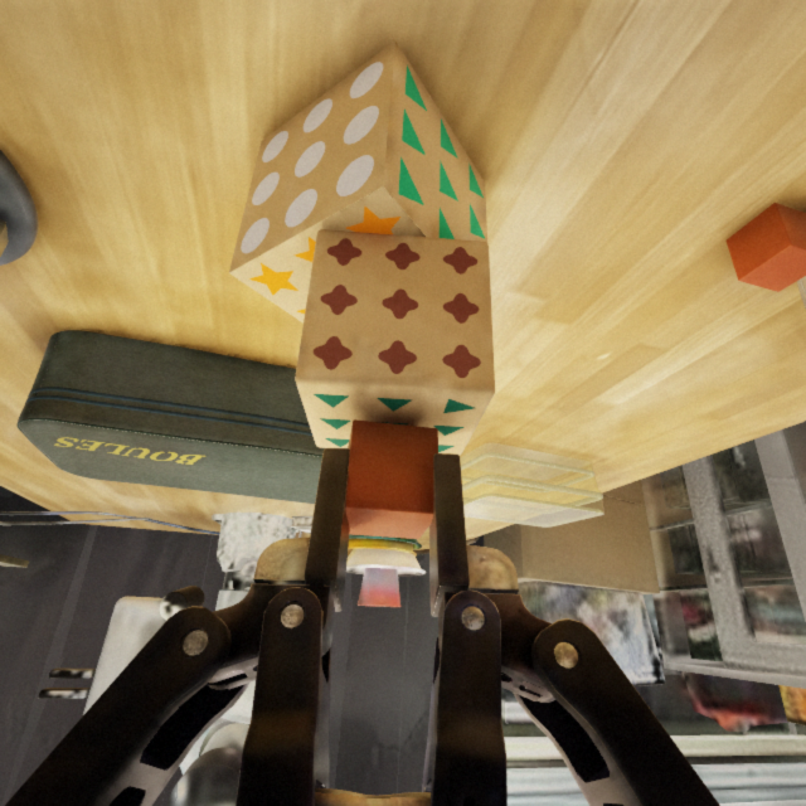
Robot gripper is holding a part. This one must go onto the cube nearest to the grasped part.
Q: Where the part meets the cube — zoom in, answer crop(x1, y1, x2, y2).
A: crop(170, 220, 570, 620)
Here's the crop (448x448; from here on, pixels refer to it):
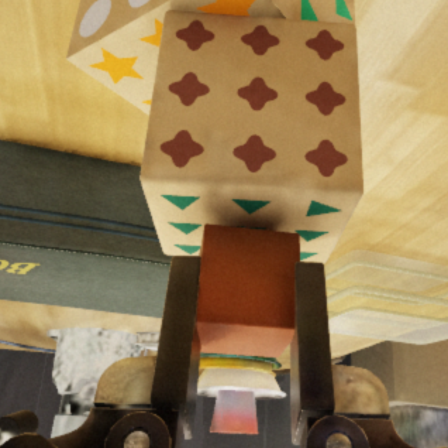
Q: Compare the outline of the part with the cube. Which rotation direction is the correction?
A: Counterclockwise
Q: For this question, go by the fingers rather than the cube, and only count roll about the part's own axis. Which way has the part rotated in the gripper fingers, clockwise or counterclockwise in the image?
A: Clockwise
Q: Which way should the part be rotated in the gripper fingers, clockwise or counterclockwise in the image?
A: Counterclockwise
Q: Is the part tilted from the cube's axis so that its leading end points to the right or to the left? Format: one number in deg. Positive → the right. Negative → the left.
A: -1
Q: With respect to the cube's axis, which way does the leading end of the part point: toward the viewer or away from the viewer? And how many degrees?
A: away, 6°
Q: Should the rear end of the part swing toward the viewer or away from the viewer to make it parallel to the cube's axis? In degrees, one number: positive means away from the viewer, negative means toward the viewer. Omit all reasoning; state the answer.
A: 6
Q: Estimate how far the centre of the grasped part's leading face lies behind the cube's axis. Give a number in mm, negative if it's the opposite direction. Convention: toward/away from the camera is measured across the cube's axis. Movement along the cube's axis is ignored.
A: -1.4
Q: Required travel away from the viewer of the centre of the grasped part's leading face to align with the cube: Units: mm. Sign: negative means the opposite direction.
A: 1.4
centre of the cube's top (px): [248, 230]
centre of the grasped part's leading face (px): [245, 249]
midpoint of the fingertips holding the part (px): [248, 281]
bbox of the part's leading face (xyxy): [197, 222, 300, 272]
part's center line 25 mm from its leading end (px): [241, 339]
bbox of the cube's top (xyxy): [138, 181, 364, 266]
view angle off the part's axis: 64°
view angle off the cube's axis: 68°
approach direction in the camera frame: [0.04, -0.91, 0.42]
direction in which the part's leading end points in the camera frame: [0.02, -0.86, 0.51]
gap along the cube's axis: 6.0 mm
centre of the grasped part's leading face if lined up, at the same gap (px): [246, 251]
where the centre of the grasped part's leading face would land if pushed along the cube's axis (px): [246, 229]
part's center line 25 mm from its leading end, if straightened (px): [240, 342]
